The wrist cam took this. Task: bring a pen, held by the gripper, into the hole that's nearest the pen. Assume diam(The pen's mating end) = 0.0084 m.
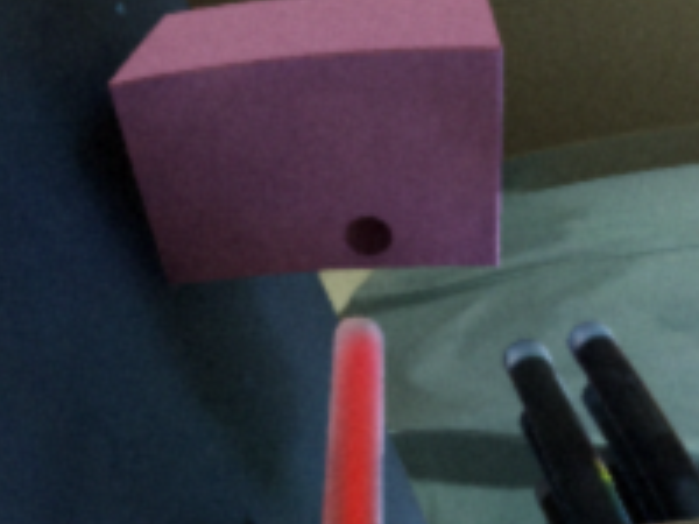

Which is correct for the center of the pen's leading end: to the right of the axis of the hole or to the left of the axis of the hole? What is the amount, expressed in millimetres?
0 mm
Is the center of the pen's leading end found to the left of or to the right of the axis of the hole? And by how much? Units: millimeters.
0 mm
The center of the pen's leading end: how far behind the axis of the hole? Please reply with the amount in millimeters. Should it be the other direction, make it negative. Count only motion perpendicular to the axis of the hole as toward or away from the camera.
-2
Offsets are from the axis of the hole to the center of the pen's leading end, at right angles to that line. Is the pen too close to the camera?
Yes.
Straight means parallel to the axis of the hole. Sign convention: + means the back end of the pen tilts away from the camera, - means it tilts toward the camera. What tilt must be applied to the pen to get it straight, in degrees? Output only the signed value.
-14
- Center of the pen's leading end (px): (358, 326)
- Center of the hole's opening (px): (368, 236)
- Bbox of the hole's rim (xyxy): [344, 216, 392, 255]
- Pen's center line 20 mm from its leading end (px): (355, 426)
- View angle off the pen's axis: 52°
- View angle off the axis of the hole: 31°
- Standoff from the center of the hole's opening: 33 mm
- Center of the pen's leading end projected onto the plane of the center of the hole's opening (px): (367, 228)
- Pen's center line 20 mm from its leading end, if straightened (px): (352, 406)
